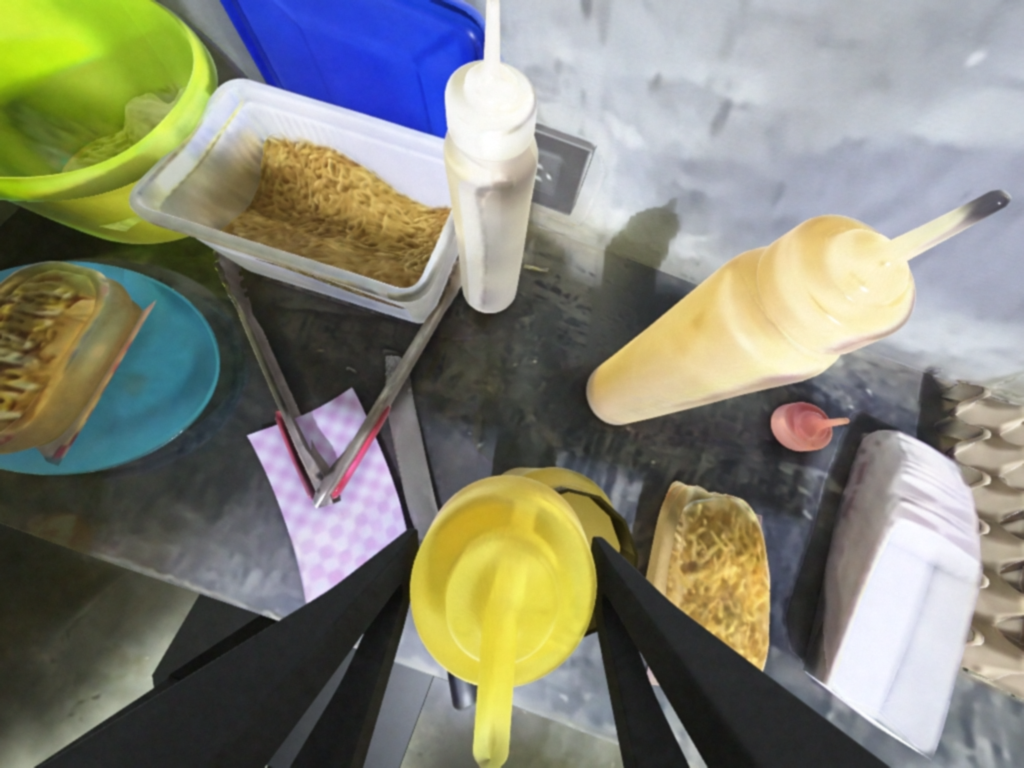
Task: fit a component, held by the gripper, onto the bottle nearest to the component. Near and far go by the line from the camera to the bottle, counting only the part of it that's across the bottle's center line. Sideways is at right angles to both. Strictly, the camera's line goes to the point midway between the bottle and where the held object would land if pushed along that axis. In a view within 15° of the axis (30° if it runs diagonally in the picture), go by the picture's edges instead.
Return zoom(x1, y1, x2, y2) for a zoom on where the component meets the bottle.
zoom(260, 278, 750, 768)
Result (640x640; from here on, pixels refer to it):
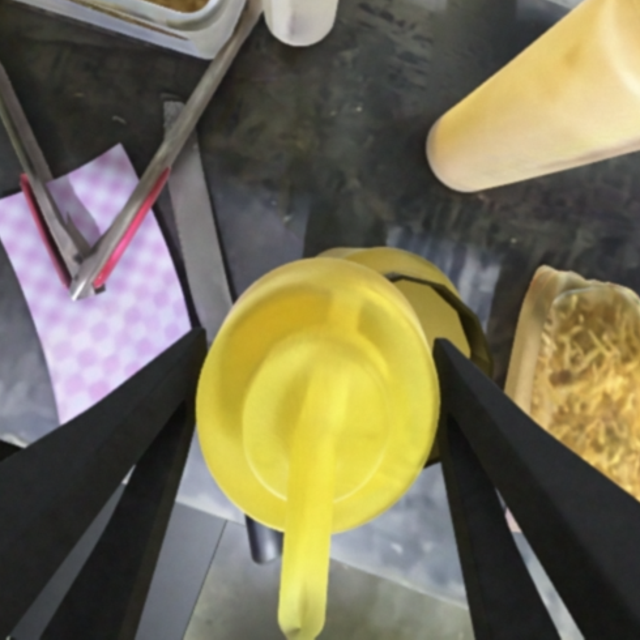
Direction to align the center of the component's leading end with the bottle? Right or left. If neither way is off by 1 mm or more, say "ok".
right
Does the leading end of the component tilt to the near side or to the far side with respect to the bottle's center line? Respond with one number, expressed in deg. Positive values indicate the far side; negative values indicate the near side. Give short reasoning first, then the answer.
Leading end at [319, 366]
50 mm back along its center line: [304, 591]
If it were straight, that would be at [340, 476]
The difference has a component of 76.7 px to the far side
At about 8.72 px/mm, that's 76.7 / 8.72 = 8.8 mm
Its rear end leans asin(8.8 / 50) = 10° that way, so its leading end points to the near side
Answer: -10
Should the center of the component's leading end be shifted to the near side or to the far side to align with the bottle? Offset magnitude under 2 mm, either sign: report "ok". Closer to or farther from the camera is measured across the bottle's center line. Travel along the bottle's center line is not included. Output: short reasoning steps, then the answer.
Leading end at [319, 366], bottle at [410, 367]
Gap along the axis ≈ 12.9 mm
Pushed straight on, it lands at [317, 353]
Its miss has a component of 66.4 px to the near side
Scale that way ≈ 3.78 px/mm
Offset = 66.4 / 3.78 = 17.6 mm
Answer: far side
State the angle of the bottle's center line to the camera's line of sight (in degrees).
21
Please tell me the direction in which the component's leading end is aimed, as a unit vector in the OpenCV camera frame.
[0.02, 0.00, 1.00]
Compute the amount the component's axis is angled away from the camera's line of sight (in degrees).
30
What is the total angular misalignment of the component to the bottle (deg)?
16
